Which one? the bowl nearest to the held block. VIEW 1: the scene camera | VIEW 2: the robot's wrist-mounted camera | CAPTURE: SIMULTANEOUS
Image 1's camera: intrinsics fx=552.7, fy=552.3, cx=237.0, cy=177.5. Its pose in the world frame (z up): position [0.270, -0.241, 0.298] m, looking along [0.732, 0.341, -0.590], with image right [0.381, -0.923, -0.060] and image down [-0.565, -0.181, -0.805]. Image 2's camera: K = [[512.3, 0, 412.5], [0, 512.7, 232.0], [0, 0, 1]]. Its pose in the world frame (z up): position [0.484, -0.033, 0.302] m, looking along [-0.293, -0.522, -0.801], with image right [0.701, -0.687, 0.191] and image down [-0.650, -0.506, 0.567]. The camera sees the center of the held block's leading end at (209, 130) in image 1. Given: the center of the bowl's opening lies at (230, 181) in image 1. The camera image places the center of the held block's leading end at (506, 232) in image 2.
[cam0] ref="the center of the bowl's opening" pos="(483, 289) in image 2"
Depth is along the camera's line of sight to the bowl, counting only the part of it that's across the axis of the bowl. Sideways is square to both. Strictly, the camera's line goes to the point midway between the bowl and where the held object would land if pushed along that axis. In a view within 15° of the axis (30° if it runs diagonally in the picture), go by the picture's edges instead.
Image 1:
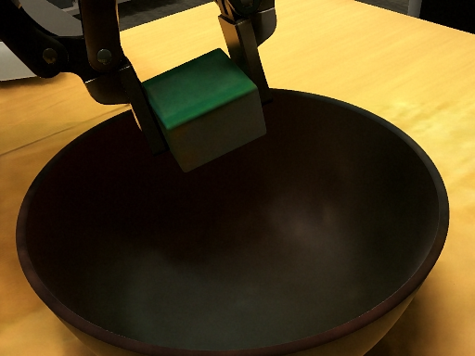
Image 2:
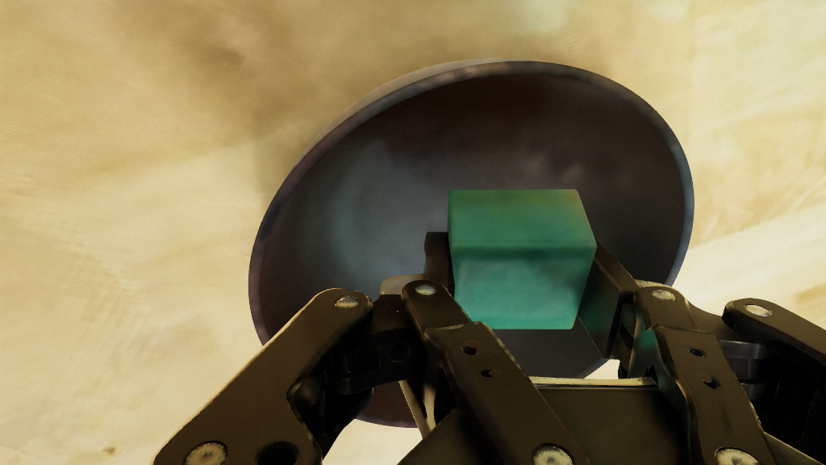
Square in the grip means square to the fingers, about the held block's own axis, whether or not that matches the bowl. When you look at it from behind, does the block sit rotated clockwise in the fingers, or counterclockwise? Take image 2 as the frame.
counterclockwise
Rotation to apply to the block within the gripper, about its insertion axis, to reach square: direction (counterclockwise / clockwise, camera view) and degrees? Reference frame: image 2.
clockwise, 2°
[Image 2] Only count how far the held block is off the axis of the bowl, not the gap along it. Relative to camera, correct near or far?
Far
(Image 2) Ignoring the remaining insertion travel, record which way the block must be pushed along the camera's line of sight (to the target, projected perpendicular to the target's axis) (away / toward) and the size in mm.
Away, 26.0 mm
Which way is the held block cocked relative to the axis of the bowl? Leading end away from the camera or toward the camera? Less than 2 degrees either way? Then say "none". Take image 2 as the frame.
none
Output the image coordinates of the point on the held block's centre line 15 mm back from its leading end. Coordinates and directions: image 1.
(201, 104)
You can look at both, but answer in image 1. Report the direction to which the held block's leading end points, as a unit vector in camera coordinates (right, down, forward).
[0.20, 0.67, 0.72]
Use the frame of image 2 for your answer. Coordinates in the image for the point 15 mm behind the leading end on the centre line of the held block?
(512, 264)
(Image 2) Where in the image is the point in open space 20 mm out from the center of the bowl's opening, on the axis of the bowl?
(500, 327)
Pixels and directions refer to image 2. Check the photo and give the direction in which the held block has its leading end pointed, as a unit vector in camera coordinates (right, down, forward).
[0.01, -0.67, 0.75]
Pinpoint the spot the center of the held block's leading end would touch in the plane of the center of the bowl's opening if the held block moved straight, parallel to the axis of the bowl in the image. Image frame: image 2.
(499, 221)
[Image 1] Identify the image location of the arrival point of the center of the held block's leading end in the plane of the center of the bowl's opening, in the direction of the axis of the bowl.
(210, 143)
